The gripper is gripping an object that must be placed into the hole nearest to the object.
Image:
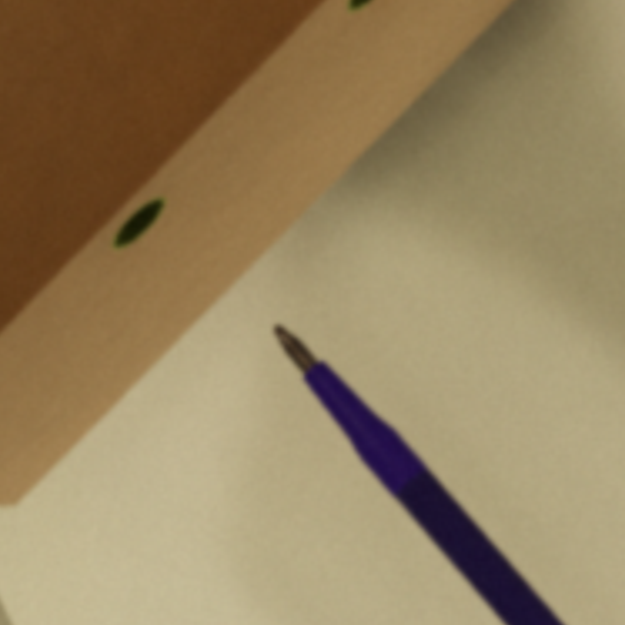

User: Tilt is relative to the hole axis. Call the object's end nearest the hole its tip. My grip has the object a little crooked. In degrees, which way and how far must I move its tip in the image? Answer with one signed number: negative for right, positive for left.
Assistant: 4°
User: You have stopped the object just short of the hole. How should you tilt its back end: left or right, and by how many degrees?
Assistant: Right, 4°
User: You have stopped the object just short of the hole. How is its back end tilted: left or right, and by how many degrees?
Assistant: Left, 4°
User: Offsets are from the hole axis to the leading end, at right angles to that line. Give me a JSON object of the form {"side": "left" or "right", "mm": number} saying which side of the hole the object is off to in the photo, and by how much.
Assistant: {"side": "right", "mm": 2.2}
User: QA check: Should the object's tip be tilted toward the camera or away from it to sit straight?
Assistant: The tip should be tilted 8° toward the camera.
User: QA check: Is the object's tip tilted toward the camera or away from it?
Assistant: The tip is tilted 8° away from the camera.
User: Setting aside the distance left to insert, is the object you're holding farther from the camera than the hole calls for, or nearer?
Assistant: Farther
